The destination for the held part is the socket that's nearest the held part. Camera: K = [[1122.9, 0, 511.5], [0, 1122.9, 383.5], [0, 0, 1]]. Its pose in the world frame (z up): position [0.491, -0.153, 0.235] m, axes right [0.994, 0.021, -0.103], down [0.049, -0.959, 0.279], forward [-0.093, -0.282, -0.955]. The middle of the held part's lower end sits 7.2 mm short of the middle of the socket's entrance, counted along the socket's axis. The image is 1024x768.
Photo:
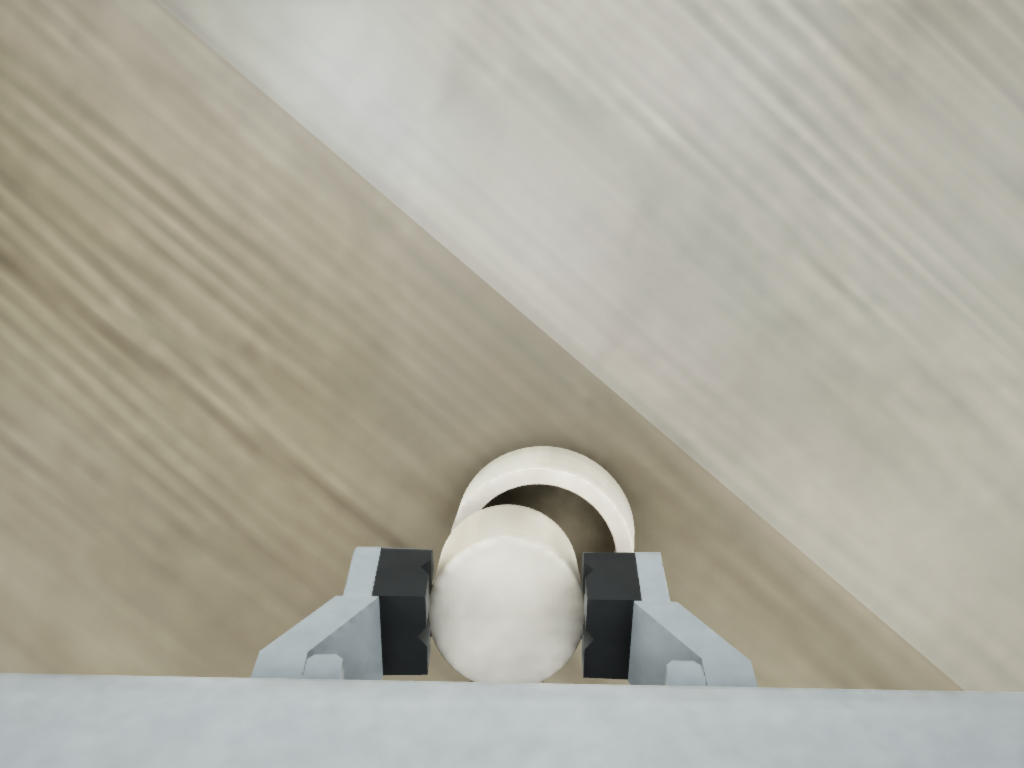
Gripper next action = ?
Swing the held part's back end 4 deg left and 11 deg farther from the camera, pivoting on its leading end. Shift the held part 6.0 mm right and 1.6 mm closer to the camera. Then slide it straight in.

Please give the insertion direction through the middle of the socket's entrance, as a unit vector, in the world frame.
[0.00, 0.00, -1.00]

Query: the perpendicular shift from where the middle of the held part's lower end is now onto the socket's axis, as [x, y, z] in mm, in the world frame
[6.2, 0.6, 0.0]

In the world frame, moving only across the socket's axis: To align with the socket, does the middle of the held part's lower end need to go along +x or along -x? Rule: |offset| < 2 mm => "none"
+x

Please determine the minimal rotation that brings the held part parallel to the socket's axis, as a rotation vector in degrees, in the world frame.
[10, -5, 0]

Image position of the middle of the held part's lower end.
(508, 571)

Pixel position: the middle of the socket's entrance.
(540, 556)

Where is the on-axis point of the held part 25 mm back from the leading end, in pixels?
(507, 608)

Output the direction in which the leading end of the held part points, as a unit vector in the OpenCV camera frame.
[0.00, -0.11, 0.99]

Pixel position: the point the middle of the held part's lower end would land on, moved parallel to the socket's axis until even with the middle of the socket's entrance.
(511, 557)

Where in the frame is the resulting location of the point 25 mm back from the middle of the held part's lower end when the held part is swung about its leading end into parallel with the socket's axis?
(493, 629)
